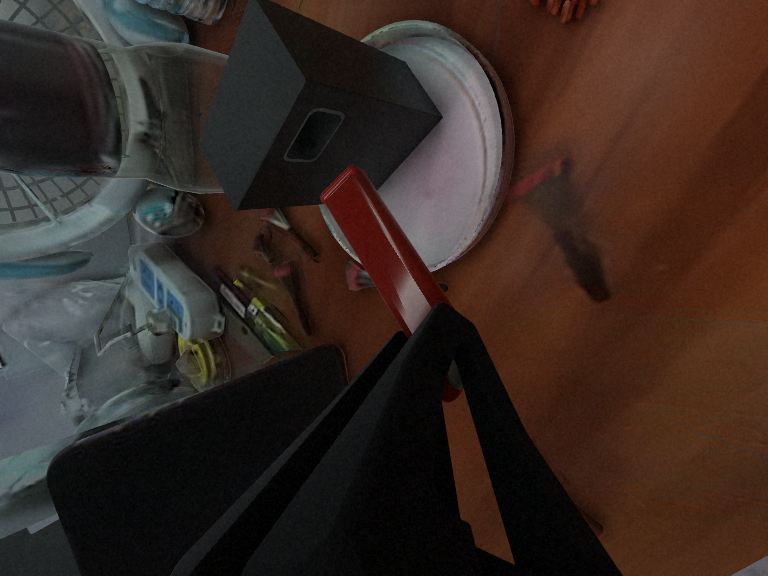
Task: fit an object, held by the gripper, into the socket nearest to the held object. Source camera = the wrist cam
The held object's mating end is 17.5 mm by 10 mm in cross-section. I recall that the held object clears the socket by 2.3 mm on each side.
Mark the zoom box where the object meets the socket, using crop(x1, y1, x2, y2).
crop(130, 0, 450, 320)
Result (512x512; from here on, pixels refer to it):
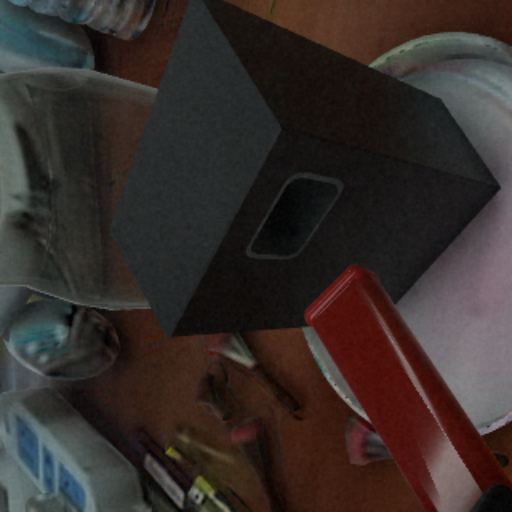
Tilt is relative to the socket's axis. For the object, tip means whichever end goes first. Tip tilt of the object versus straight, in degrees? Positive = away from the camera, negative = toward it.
+3°
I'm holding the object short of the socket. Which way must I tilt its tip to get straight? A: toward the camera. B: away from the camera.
A
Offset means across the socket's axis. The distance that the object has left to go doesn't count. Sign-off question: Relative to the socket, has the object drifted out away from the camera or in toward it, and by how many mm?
Out away from the camera, 1.1 mm
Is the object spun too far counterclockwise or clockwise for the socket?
Clockwise
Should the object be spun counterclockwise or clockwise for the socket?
Counterclockwise
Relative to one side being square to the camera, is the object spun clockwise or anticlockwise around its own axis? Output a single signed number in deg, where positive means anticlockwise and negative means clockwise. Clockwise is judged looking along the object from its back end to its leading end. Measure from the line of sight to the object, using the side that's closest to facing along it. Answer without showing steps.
21
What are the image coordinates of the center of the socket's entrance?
[294, 220]
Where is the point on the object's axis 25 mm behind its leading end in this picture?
[394, 381]
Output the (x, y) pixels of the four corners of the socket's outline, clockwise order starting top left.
[292, 175], [343, 185], [295, 256], [246, 253]
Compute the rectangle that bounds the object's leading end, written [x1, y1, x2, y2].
[297, 257, 374, 319]
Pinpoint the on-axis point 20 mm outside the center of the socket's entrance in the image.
[337, 291]
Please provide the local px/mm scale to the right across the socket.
4.5
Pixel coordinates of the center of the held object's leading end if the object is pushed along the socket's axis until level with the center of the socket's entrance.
[295, 222]
